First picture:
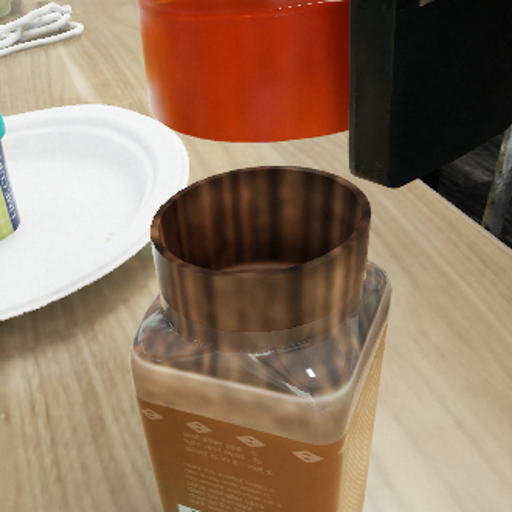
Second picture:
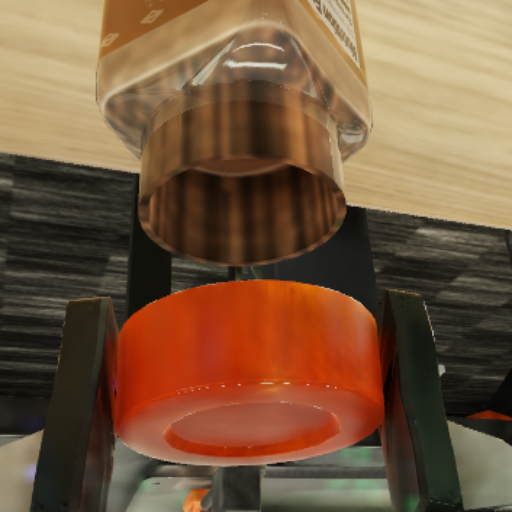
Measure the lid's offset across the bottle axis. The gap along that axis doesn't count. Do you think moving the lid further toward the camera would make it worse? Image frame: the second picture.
No
